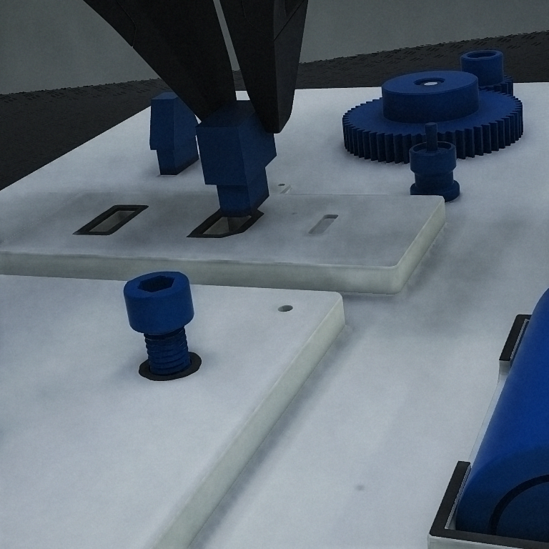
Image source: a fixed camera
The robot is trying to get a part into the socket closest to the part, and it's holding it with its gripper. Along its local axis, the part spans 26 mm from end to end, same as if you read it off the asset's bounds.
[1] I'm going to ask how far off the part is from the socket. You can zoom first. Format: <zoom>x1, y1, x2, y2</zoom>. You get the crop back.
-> <zoom>170, 100, 340, 270</zoom>
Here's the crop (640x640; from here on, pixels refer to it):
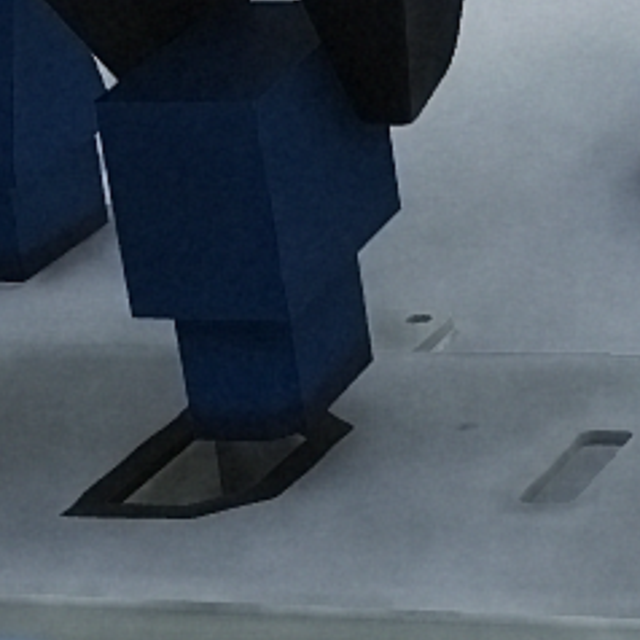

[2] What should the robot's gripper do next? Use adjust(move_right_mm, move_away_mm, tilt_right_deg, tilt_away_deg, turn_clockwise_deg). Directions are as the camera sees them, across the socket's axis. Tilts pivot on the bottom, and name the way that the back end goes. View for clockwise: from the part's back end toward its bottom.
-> adjust(-5.7, 2.2, 1, 4, 0)
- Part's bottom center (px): (290, 393)
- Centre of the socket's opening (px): (220, 458)
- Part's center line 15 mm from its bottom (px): (259, 197)
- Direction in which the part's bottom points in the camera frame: [0.13, 0.89, 0.44]
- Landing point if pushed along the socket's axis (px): (299, 457)
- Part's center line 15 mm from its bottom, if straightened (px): (263, 193)
